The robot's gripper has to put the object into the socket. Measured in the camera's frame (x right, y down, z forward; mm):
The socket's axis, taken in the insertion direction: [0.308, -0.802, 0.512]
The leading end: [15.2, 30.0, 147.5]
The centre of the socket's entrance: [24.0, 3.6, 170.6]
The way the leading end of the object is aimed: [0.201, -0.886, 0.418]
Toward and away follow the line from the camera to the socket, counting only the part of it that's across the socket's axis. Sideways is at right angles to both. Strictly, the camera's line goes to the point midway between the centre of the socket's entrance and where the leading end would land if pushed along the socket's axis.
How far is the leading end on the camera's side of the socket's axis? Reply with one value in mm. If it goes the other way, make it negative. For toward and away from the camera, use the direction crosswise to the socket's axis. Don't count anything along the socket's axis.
5.3
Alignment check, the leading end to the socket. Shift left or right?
left
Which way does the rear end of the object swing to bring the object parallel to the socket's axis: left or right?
left
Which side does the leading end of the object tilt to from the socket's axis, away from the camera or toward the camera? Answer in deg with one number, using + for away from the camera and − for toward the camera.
-7
